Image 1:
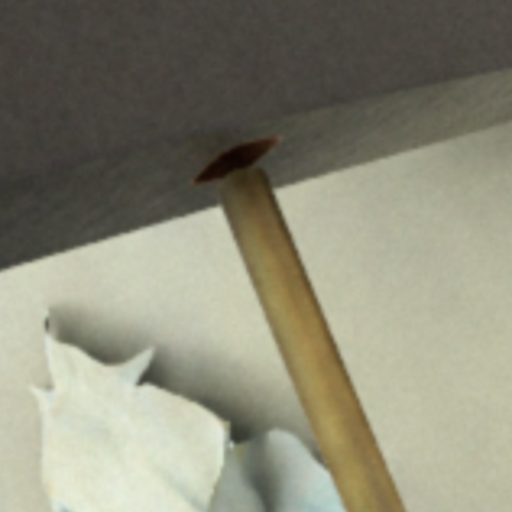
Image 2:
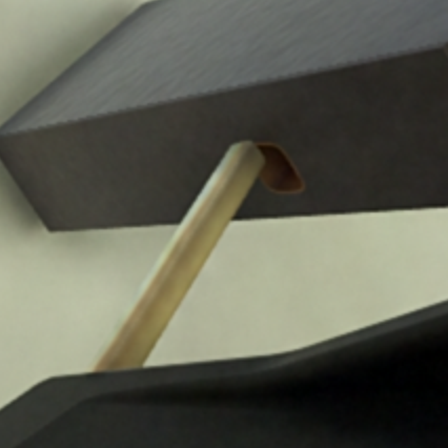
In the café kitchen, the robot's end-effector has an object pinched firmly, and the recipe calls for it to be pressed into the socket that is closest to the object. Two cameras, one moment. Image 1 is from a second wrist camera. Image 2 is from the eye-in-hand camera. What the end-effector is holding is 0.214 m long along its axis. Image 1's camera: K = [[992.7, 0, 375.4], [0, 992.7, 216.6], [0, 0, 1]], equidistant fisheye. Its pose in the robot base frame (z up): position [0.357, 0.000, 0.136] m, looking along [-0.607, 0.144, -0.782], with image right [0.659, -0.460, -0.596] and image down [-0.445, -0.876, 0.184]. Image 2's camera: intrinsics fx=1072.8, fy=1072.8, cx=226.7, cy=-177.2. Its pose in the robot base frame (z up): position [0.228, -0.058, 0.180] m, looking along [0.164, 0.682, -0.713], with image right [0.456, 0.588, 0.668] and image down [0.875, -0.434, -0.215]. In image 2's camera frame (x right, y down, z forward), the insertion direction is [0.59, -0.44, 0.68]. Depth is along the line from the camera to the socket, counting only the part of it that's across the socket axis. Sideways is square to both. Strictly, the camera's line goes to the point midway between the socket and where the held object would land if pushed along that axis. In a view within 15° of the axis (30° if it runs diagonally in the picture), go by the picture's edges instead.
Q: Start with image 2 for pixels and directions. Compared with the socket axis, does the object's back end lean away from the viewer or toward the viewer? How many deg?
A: Toward, 7°
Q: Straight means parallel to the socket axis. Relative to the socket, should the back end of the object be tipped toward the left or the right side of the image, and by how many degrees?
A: Toward the left side, 7 degrees
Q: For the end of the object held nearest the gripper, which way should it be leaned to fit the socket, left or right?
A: left
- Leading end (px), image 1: (239, 178)
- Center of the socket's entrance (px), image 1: (236, 160)
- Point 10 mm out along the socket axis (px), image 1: (284, 256)
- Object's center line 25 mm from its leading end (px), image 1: (337, 420)
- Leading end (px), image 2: (248, 153)
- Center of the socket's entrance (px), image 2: (274, 168)
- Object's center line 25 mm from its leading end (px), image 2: (157, 299)
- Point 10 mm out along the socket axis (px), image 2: (230, 219)
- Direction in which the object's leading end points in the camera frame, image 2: [0.44, -0.44, 0.78]
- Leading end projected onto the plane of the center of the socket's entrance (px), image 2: (251, 150)
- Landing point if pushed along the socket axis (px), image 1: (236, 172)
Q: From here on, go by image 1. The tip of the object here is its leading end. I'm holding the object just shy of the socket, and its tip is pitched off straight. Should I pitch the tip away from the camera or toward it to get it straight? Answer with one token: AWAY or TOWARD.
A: TOWARD
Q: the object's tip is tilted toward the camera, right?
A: no
